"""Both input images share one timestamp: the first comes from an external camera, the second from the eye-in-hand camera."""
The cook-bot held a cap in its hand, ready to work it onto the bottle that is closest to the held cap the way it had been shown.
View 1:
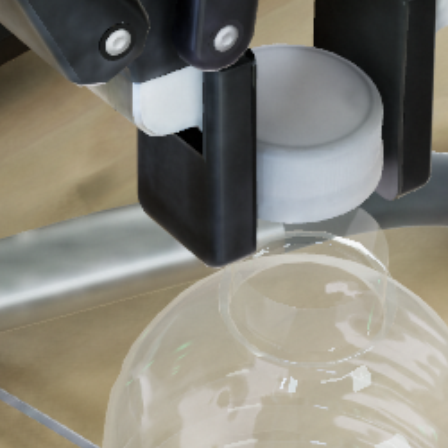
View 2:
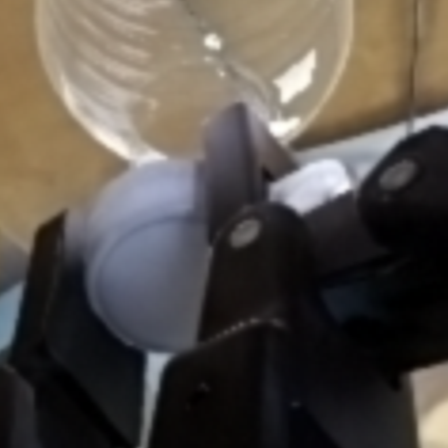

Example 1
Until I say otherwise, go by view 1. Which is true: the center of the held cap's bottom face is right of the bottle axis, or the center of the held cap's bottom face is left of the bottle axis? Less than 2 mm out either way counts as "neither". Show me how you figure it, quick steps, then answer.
Leading end at [286, 161], bottle at [307, 292]
Gap along the axis ≈ 28.3 mm
Pushed straight on, it lands at [279, 289]
Its miss has a component of 27.7 px left
Scale that way ≈ 6.55 px/mm
Offset = 27.7 / 6.55 = 4.2 mm
=> left

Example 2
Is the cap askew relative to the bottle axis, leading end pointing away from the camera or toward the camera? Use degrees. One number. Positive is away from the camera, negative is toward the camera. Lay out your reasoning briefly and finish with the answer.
Leading end at [286, 161]
10 mm back along its center line: [290, 108]
If it were straight, that would be at [288, 114]
The difference has a component of 6.0 px away from the camera
At about 4.93 px/mm, that's 6.0 / 4.93 = 1.2 mm
Its rear end leans asin(1.2 / 10) = 7° that way, so its leading end points toward the camera
=> -7
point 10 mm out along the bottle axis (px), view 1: [310, 248]
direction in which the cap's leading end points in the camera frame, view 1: [-0.10, 0.73, 0.68]
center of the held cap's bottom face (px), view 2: [176, 238]
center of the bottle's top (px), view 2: [199, 129]
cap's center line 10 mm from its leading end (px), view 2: [179, 278]
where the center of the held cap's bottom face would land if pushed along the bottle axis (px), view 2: [174, 126]
